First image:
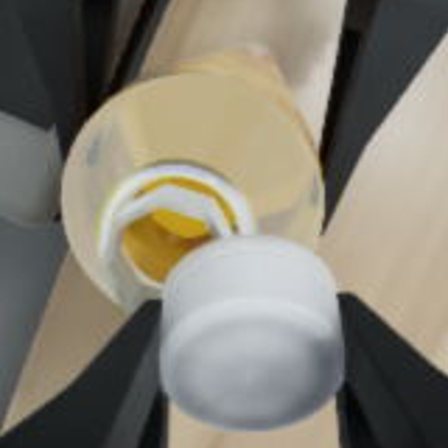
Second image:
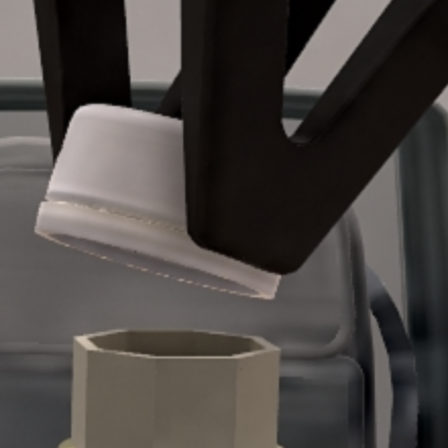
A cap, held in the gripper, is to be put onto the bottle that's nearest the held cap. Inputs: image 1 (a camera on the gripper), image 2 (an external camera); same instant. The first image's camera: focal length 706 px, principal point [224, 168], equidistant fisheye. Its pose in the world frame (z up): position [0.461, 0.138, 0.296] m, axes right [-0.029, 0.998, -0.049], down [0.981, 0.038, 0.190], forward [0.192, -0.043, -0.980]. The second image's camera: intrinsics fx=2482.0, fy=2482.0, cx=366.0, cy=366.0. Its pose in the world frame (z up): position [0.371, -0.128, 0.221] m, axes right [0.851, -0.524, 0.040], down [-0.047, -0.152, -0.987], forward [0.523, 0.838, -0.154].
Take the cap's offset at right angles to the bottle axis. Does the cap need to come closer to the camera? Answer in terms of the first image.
Yes.
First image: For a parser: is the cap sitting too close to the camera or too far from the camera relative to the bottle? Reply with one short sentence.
It is too far from the camera.
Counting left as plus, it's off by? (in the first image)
-15.5 mm
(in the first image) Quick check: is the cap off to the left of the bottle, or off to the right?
It's off to the right.
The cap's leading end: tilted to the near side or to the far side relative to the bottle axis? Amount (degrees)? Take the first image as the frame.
17° to the near side
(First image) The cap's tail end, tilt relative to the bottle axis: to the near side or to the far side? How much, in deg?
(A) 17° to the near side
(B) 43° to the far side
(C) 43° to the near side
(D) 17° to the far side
D
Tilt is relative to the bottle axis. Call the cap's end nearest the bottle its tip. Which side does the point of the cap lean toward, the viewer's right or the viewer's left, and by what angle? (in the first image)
The viewer's left, 6°
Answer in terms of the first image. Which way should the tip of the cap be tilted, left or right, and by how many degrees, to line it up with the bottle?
Right, 6 degrees
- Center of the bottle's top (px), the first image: [166, 265]
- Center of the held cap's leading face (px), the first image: [249, 308]
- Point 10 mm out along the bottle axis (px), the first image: [158, 284]
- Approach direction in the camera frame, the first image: [0.05, -0.19, 0.98]
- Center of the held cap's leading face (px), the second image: [154, 264]
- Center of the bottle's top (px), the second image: [176, 343]
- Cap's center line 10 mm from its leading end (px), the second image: [176, 185]
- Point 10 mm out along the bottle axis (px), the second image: [178, 256]
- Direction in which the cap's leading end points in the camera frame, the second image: [-0.26, 0.96, -0.05]
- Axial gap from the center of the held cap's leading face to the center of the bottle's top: 0.72 cm
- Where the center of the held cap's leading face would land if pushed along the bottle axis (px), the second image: [152, 323]
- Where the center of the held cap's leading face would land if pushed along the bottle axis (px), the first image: [250, 293]
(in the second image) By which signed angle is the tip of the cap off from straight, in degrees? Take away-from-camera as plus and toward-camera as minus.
-11°
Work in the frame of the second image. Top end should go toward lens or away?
toward
